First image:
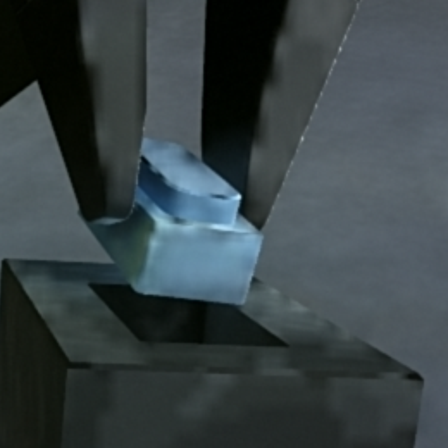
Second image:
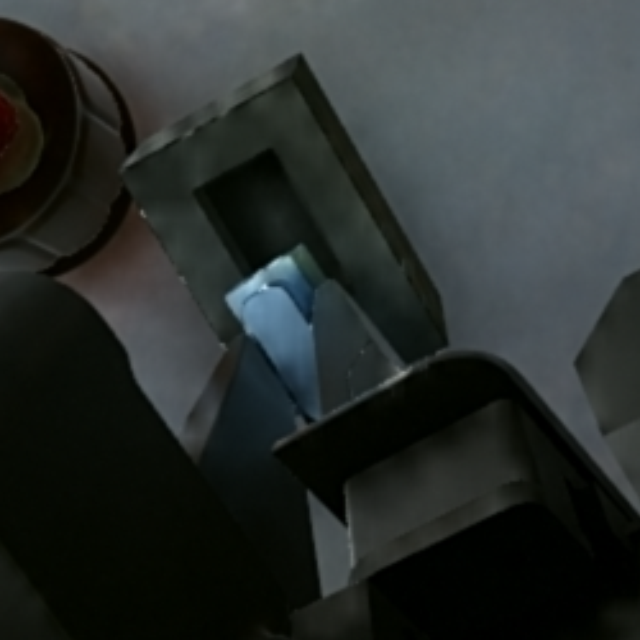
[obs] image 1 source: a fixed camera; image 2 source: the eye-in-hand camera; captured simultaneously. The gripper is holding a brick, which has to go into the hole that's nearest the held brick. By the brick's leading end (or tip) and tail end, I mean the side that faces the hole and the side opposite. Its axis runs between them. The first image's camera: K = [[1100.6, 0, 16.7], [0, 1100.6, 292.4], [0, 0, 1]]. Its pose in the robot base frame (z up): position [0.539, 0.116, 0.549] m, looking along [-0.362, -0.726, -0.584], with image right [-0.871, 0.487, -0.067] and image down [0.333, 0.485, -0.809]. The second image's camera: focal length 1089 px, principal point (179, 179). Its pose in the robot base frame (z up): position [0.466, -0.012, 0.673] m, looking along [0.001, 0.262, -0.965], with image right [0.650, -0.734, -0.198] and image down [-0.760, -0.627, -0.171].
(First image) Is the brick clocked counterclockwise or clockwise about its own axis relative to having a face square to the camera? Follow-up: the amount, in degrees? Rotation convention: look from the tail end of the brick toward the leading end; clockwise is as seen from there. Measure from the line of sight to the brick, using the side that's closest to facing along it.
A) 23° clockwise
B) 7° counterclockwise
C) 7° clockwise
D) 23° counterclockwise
D
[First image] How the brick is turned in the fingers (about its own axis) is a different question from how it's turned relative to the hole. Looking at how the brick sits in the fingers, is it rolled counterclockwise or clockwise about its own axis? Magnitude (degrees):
0°
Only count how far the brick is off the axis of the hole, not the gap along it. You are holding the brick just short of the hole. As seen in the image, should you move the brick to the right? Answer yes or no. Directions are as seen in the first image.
Yes
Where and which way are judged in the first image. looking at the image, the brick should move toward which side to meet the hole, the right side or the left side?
the right side
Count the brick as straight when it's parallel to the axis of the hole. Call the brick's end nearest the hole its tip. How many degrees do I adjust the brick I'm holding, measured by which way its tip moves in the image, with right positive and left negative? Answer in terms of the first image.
9°
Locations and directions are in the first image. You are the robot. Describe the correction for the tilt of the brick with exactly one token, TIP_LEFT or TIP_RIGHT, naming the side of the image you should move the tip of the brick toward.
TIP_RIGHT
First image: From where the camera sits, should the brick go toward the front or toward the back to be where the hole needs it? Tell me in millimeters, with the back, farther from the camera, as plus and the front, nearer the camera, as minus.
-18.2 mm
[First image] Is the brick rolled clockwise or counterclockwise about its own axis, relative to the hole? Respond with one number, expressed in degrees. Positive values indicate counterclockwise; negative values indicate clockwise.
+6
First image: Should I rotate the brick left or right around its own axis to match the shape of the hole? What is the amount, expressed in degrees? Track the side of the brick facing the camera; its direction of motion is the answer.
left, 6°
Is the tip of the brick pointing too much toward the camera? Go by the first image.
No
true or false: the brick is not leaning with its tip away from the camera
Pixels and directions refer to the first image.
false
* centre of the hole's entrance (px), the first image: (178, 311)
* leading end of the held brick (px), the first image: (154, 255)
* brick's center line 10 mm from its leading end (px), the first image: (171, 191)
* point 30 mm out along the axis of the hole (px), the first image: (201, 79)
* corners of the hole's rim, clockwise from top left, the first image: (85, 282), (207, 288), (292, 347), (140, 342)
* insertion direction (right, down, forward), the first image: [-0.07, 0.98, 0.20]
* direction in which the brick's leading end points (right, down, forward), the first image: [-0.20, 0.91, 0.37]
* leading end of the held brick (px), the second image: (314, 331)
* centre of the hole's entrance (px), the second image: (274, 242)
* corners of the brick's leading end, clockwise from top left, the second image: (238, 283), (303, 242), (394, 381), (326, 418)
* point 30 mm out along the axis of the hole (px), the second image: (259, 299)
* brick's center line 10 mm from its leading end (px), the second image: (302, 346)
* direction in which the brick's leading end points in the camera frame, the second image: [0.35, -0.15, 0.92]
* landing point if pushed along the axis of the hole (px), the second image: (315, 323)
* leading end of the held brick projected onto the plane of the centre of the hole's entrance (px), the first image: (152, 283)
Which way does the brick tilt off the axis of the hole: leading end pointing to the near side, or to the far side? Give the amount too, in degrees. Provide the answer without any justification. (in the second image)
far side, 4°
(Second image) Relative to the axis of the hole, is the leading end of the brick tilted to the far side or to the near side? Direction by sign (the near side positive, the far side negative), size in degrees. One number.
-4
